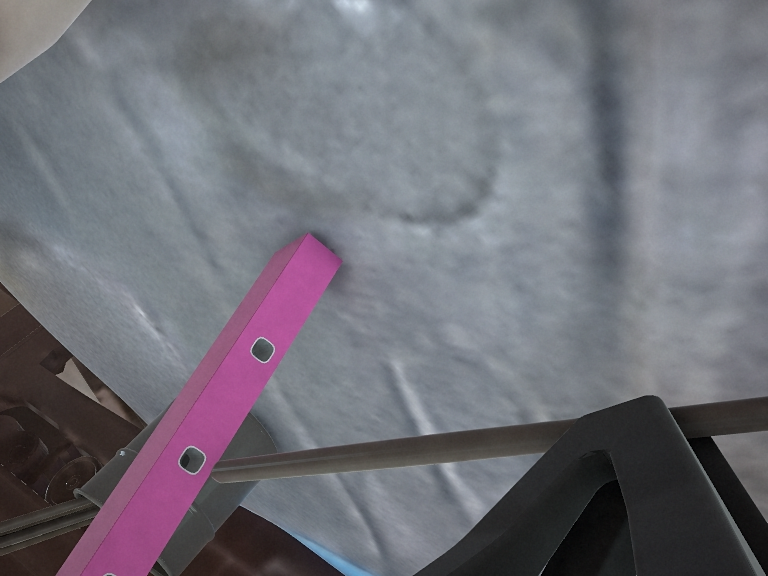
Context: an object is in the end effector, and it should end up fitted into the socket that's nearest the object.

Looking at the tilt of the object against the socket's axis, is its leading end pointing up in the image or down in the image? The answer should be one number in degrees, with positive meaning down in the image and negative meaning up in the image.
2
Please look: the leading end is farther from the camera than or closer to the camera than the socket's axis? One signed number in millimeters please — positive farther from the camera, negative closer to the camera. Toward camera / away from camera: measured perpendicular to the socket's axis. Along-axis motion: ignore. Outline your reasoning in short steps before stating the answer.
Leading end at (219, 472), socket at (192, 460)
Gap along the axis ≈ 33.6 mm
Pushed straight in, it lands at (185, 473)
Its miss has a component of 7.2 px closer to the camera
Scale that way ≈ 2.97 px/mm
Offset = 7.2 / 2.97 = 2.4 mm
Answer: -2.4
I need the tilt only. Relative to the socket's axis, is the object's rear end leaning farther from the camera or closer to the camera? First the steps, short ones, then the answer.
If it were straight, the object would be seen about 19° from end-on
It's seen about 28° from end-on
Its rear end leans 28 - 19 = 9° farther from the camera, so its leading end points closer to the camera
Answer: Farther
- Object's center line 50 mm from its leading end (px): (314, 461)
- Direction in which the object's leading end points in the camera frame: [-0.63, 0.22, 0.75]
